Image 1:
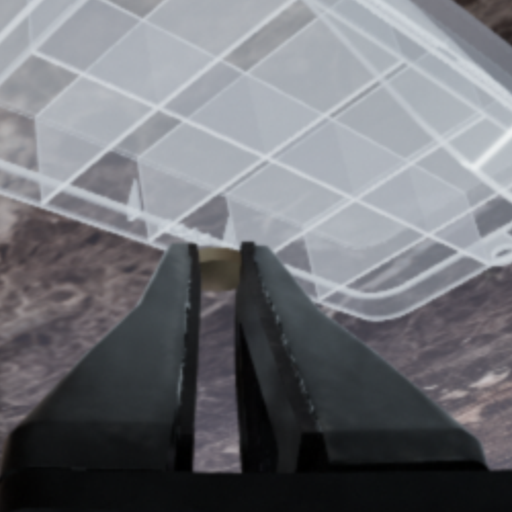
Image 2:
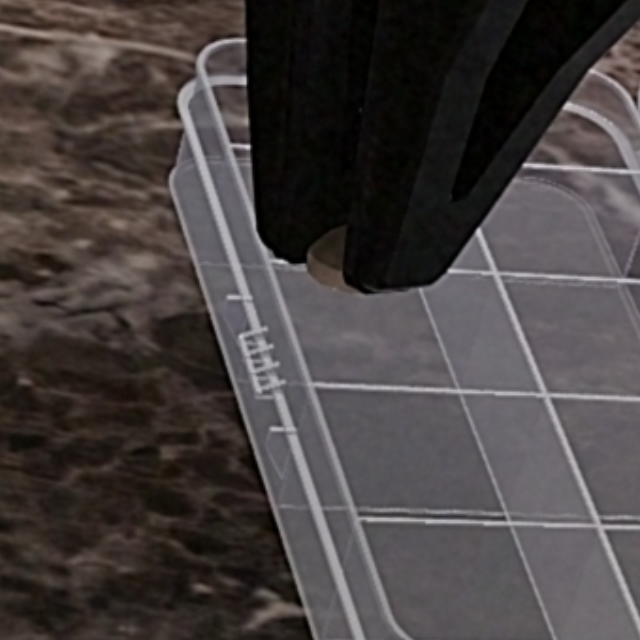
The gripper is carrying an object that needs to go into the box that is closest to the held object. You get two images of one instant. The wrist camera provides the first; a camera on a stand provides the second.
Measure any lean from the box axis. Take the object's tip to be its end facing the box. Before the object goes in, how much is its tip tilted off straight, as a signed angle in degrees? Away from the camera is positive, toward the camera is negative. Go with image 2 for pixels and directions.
-4°
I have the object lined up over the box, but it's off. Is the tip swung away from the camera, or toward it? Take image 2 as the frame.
Toward the camera.
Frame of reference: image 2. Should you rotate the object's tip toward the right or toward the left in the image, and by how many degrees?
Toward the left, 8°
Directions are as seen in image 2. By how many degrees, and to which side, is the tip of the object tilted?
8° to the right
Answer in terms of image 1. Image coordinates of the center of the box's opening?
(252, 220)
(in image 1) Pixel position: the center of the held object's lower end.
(217, 256)
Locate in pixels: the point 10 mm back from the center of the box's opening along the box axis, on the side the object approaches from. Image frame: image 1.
(262, 266)
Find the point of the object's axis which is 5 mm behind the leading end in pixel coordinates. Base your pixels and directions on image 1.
(217, 279)
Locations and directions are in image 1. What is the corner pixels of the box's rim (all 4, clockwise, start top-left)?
(151, 241), (266, 159), (352, 200), (240, 272)
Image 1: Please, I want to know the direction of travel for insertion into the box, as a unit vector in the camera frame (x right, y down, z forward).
[-0.16, -0.87, 0.47]
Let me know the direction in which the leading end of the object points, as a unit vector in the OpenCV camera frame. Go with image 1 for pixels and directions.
[-0.01, -0.88, 0.48]
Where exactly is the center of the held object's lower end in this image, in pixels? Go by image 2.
(352, 278)
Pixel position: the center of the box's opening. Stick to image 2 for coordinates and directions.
(405, 327)
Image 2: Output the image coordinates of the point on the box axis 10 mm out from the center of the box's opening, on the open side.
(424, 263)
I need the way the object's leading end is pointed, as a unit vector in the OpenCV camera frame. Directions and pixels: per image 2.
[-0.13, 0.85, 0.51]
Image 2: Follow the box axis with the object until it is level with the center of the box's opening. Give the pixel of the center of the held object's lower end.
(343, 309)
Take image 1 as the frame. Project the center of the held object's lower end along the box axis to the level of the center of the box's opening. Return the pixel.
(213, 234)
